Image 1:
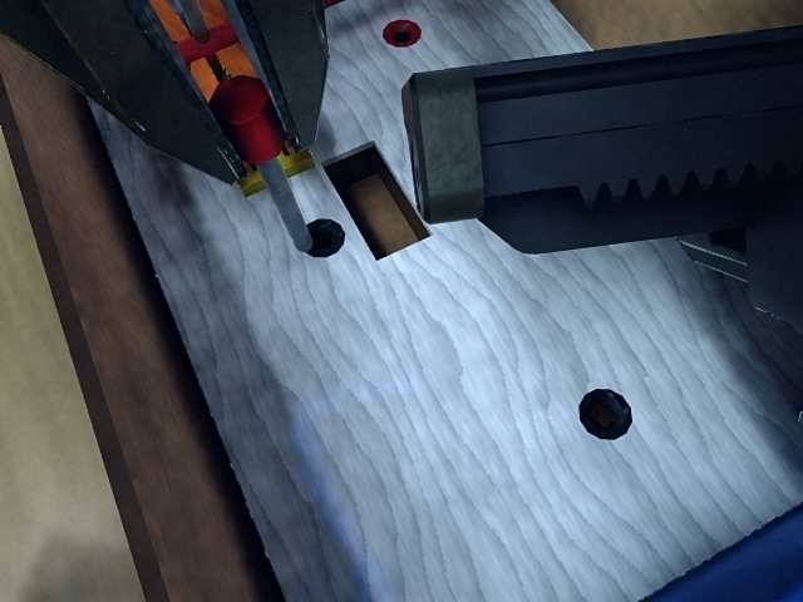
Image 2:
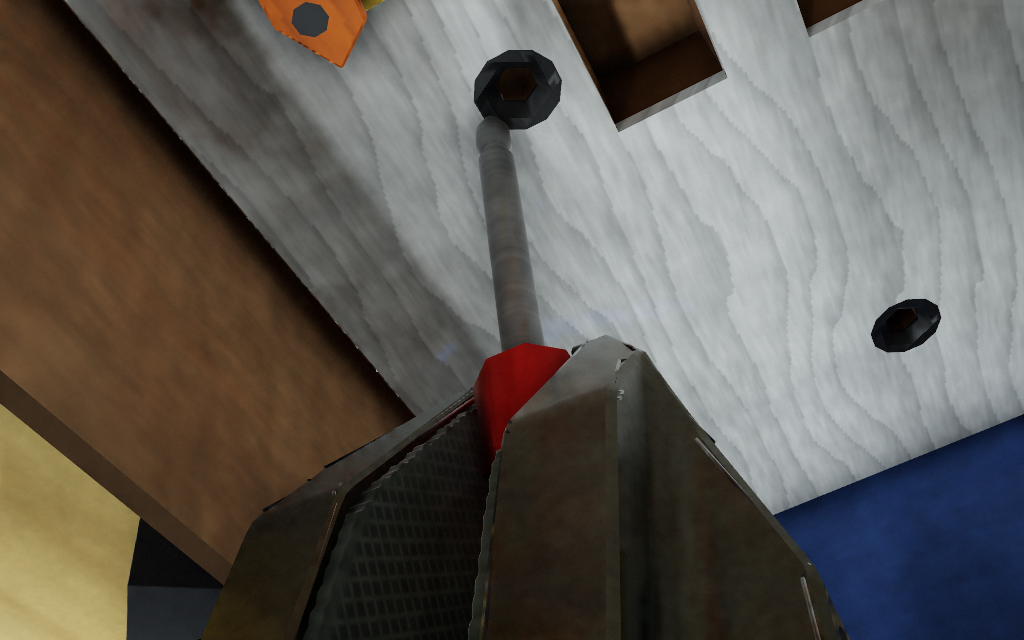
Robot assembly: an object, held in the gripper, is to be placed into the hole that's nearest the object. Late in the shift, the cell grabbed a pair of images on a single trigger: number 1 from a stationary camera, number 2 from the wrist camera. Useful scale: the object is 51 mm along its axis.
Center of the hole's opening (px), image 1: (322, 237)
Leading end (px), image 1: (306, 248)
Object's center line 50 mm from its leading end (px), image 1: (241, 102)
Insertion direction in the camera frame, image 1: [0.03, 0.43, 0.90]
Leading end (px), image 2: (490, 120)
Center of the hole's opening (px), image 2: (517, 90)
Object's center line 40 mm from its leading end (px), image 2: (527, 376)
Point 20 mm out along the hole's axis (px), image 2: (543, 185)
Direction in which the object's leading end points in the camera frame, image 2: [-0.10, -0.70, 0.71]
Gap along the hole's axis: 1 mm
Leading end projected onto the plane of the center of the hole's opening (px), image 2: (489, 117)
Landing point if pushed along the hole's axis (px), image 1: (306, 250)
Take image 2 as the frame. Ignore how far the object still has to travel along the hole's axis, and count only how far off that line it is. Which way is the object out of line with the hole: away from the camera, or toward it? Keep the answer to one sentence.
It is out of line away from the camera.
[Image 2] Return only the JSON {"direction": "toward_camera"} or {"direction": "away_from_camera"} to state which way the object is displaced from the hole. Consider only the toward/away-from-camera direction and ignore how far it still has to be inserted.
{"direction": "away_from_camera"}
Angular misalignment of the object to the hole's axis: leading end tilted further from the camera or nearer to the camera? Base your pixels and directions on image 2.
Nearer
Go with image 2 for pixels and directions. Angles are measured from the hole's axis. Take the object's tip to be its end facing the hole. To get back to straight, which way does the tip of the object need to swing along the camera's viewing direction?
Away from the camera
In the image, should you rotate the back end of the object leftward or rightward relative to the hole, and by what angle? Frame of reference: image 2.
Rightward, 2°
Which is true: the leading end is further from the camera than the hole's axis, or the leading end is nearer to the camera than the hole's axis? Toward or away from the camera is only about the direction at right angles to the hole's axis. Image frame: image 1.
Nearer
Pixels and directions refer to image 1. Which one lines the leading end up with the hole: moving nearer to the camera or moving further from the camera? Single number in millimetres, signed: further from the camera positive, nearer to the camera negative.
2
